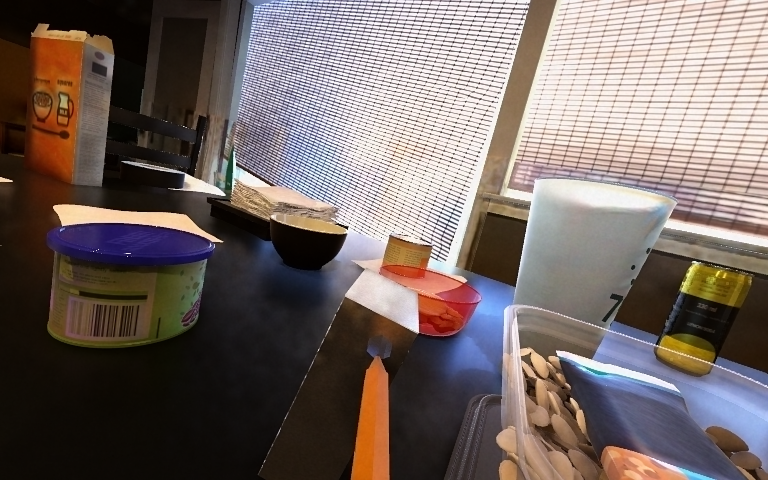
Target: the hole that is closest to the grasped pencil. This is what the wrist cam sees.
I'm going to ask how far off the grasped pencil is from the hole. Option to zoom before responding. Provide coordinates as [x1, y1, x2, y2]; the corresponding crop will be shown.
[330, 300, 440, 410]
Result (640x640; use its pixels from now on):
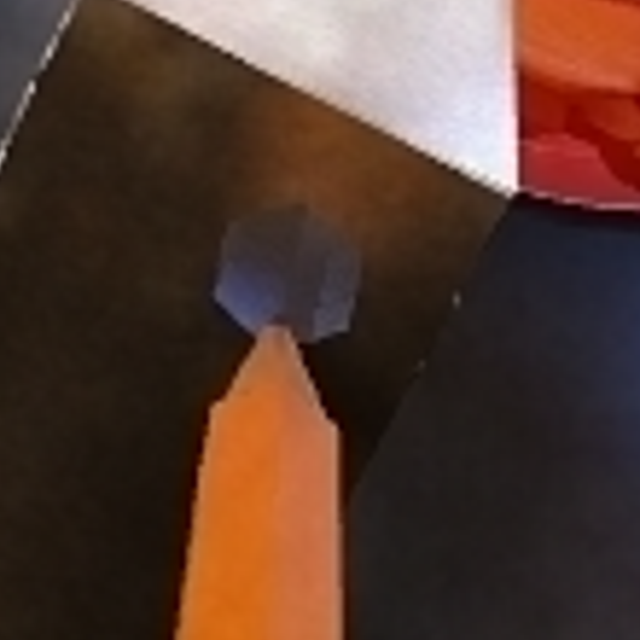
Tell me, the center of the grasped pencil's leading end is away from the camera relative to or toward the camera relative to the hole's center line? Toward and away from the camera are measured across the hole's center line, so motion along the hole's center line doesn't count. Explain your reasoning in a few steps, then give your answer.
Leading end at (277, 317), hole at (287, 276)
Gap along the axis ≈ 0.7 mm
Pushed straight in, it lands at (278, 312)
Its miss has a component of 37.3 px away from the camera
Scale that way ≈ 14.71 px/mm
Offset = 37.3 / 14.71 = 2.5 mm
Answer: Away
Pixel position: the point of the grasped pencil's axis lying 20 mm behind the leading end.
(265, 491)
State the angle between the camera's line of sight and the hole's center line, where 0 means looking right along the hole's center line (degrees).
28°
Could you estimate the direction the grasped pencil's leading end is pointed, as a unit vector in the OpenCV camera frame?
[0.01, -0.07, 1.00]
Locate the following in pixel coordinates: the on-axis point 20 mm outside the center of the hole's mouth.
(240, 459)
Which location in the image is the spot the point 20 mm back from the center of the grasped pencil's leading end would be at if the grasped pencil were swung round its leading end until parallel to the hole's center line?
(227, 511)
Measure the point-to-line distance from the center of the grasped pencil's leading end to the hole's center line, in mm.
2.5 mm
